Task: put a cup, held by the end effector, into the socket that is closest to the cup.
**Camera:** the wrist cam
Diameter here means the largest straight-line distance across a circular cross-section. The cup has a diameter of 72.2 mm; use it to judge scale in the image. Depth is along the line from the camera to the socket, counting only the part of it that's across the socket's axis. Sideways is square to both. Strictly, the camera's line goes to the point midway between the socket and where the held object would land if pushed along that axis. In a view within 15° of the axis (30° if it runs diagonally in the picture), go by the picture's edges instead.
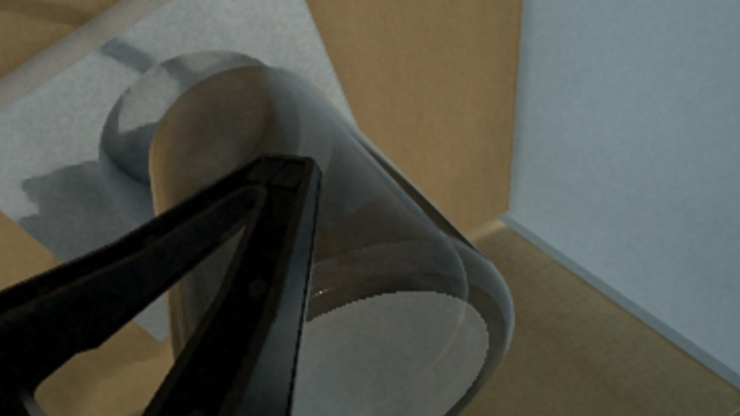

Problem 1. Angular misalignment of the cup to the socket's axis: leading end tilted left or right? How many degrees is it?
right, 5 degrees

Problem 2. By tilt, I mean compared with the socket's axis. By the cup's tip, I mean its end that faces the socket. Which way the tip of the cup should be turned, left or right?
It should be turned to the left.

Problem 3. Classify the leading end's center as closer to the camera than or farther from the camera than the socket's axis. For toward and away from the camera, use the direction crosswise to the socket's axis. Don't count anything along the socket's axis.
farther

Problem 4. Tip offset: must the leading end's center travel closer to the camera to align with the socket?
yes
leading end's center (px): (247, 158)
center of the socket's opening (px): (206, 151)
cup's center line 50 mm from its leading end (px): (294, 256)
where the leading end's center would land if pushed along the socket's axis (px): (243, 152)
